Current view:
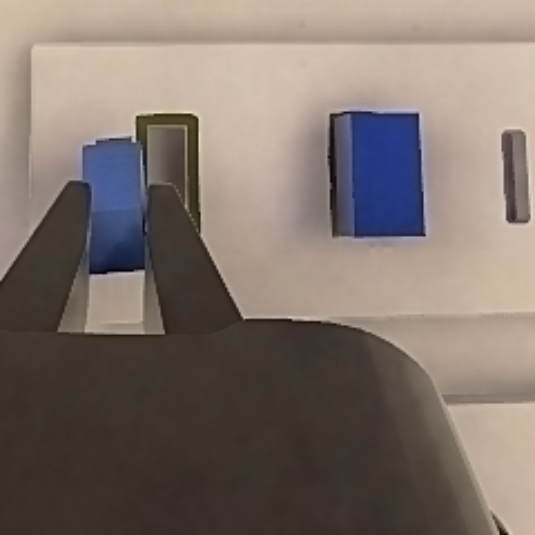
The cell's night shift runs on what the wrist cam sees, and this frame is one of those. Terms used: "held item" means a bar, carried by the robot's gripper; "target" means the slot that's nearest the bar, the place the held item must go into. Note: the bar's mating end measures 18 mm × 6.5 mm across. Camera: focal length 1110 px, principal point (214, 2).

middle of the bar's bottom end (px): (119, 188)
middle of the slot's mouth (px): (167, 178)
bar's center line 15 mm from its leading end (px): (116, 216)
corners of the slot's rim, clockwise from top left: (146, 124), (187, 124), (188, 232), (147, 233)
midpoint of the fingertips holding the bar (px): (113, 205)
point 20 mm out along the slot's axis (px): (171, 176)
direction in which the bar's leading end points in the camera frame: [-0.06, -0.13, 0.99]
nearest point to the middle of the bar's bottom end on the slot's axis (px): (169, 177)
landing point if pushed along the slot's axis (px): (120, 188)

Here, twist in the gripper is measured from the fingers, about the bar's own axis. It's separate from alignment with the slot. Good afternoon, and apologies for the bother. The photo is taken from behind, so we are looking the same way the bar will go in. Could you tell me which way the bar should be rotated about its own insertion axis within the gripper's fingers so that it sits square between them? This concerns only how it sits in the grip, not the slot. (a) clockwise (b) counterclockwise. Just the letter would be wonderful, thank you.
a

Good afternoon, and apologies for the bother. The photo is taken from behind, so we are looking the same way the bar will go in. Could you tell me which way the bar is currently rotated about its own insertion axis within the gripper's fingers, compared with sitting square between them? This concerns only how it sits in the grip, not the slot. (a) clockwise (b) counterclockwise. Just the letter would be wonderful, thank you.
b

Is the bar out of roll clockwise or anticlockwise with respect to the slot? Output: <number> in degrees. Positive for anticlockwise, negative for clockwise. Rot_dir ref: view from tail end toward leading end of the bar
6

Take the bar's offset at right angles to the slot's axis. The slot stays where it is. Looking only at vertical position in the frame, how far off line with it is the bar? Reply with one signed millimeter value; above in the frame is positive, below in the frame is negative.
-1.8 mm

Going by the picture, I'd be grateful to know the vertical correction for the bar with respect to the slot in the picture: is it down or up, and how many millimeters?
Up, 1.8 mm

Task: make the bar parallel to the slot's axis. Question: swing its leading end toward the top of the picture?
no

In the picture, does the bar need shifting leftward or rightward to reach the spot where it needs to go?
It needs shifting rightward.

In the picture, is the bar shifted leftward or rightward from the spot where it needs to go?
It's shifted leftward.
